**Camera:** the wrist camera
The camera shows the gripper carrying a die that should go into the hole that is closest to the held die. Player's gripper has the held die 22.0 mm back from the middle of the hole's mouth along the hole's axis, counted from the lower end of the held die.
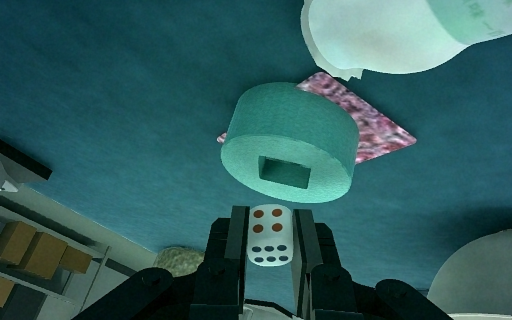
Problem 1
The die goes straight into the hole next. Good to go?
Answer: No. Swing the die's rear end 10° left and 20° to the far side, pivoting on its leading end. Roll it 9° clockwise, as seen from its rear end. Move the die 2.3 mm to the far side. Then push it straight in.
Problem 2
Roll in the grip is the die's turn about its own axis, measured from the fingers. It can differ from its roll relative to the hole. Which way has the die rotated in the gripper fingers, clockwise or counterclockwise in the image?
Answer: Counterclockwise
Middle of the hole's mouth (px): [283, 173]
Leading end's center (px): [271, 217]
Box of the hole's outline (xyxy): [257, 154, 311, 189]
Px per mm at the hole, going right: 2.3
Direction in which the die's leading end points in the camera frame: [0.06, -0.68, 0.73]
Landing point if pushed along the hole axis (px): [283, 170]
